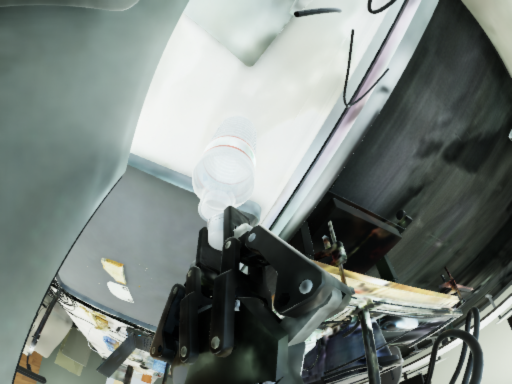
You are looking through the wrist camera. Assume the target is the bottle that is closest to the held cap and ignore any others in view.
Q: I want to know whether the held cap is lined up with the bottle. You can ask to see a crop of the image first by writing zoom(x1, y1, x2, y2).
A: zoom(170, 170, 270, 270)
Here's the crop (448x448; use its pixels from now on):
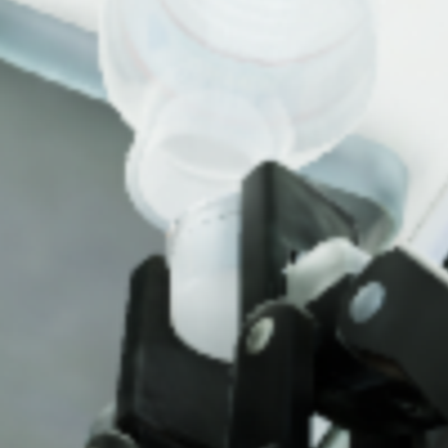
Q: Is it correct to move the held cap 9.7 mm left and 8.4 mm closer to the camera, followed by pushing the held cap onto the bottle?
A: No. Swing the held cap's back end 10° left, pivoting on its leading end. Then make that move, and guide it straight on.
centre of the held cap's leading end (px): (242, 247)
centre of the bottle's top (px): (200, 185)
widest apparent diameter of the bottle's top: 127 px
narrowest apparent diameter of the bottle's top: 98 px
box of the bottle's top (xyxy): [138, 133, 262, 233]
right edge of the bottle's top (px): (262, 200)
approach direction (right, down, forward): [0.02, -0.55, 0.84]
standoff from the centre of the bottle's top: 3.8 mm
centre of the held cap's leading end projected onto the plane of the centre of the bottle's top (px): (245, 233)
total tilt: 11°
